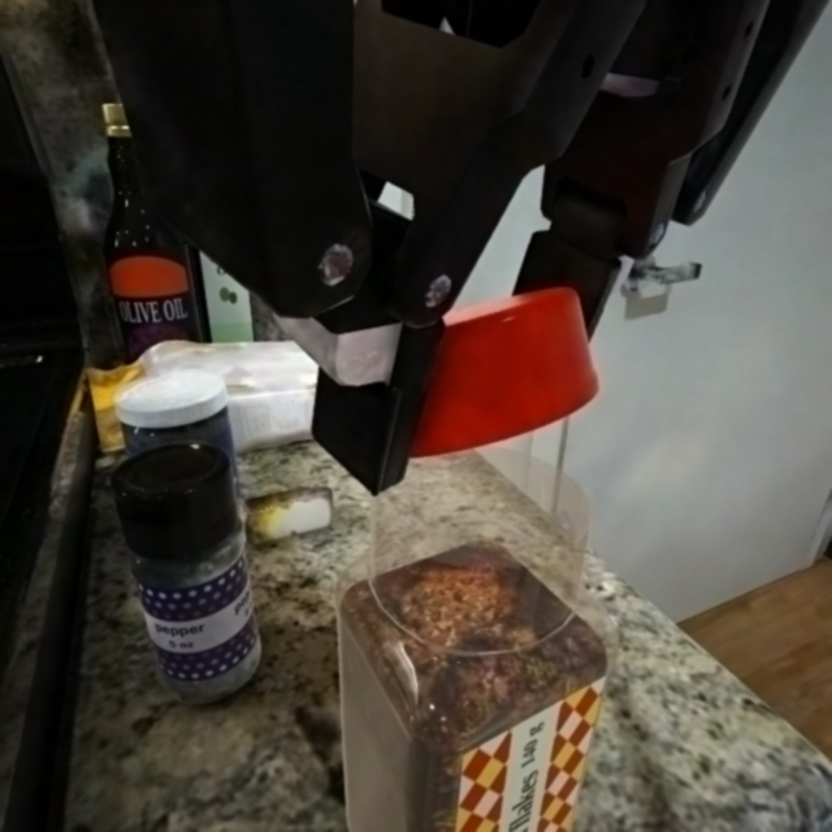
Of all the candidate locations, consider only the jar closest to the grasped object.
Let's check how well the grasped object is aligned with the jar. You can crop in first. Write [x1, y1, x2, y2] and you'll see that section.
[300, 250, 740, 690]
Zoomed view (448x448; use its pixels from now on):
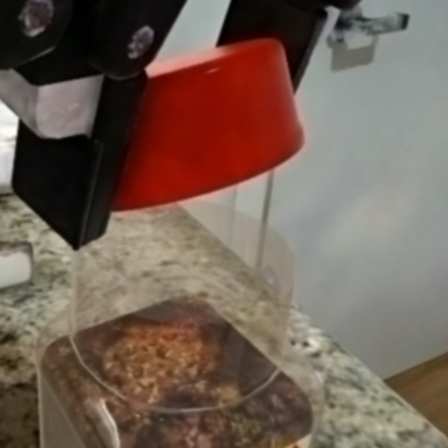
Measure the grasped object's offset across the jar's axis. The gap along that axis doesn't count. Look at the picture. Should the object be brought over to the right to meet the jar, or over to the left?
right
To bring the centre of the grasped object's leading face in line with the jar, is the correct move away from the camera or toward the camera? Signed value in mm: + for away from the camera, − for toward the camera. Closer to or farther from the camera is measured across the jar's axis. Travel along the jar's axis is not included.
-5.1
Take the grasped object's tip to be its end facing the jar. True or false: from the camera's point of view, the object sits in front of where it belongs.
False
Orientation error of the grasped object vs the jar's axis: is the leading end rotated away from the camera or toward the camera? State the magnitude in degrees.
10.9° toward
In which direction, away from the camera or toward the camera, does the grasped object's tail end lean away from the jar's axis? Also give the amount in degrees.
10.9° away
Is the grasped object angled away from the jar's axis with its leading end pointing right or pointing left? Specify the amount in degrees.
16.9° right
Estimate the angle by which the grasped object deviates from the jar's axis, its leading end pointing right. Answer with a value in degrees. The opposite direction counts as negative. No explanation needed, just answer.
16.9
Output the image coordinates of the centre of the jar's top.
(181, 249)
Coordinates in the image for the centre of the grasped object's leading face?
(173, 165)
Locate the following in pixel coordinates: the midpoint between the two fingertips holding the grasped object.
(152, 179)
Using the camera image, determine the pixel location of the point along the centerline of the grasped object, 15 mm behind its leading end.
(156, 100)
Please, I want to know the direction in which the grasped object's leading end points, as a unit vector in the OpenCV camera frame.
[0.26, 0.94, 0.21]
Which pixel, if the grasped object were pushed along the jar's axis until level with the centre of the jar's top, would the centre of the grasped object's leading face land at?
(169, 236)
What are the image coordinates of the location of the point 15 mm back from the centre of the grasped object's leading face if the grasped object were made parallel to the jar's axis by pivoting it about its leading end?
(176, 101)
